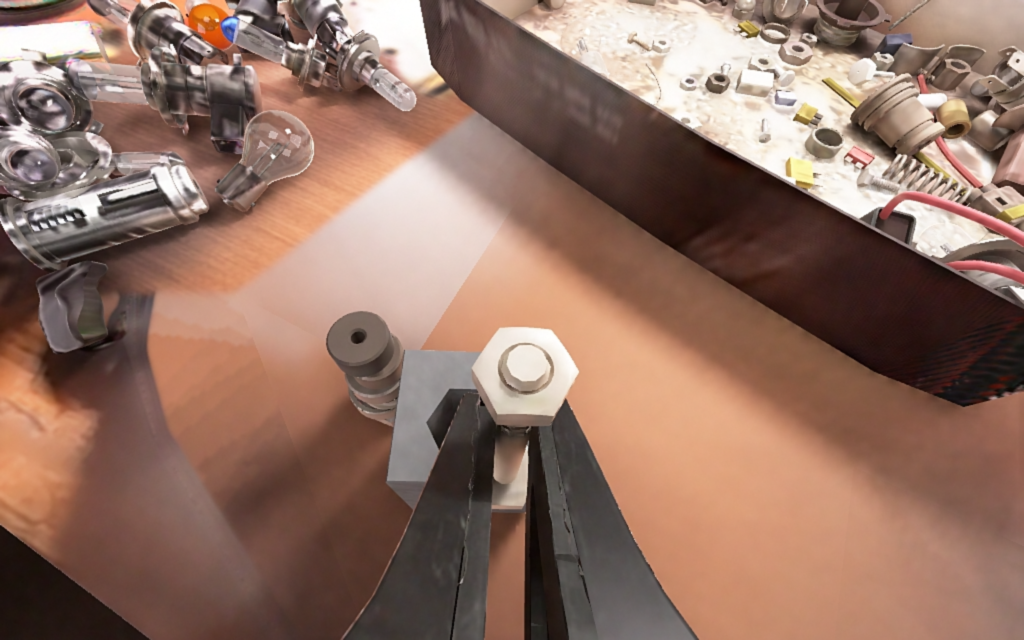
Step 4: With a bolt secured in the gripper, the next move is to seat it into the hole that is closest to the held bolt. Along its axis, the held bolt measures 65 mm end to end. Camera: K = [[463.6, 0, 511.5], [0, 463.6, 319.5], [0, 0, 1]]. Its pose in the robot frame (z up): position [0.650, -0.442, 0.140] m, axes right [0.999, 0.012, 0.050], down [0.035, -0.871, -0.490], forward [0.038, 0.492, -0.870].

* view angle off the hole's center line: 17°
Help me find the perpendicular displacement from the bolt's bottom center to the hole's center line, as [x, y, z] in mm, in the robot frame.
[-9.5, 12.7, 0.0]
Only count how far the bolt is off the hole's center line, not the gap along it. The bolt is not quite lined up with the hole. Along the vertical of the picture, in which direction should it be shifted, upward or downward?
Upward
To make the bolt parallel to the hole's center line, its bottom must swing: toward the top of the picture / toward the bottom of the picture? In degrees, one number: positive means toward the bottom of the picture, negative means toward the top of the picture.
0
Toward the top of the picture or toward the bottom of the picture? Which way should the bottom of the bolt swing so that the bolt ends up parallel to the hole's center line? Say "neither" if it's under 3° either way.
neither
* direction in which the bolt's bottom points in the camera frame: [-0.06, 0.49, 0.87]
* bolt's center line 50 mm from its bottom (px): (518, 406)
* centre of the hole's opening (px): (467, 423)
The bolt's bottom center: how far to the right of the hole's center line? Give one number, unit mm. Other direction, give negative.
9.3
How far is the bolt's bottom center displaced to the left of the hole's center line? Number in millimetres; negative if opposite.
-9.3
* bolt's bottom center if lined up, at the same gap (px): (467, 423)
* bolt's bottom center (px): (503, 476)
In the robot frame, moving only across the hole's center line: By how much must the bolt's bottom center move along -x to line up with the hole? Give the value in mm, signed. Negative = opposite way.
9.5
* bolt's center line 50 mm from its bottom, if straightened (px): (515, 408)
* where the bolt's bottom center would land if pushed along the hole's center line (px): (503, 476)
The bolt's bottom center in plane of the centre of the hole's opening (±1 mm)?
yes
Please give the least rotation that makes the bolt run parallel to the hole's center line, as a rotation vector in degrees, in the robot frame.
[0, 0, 0]
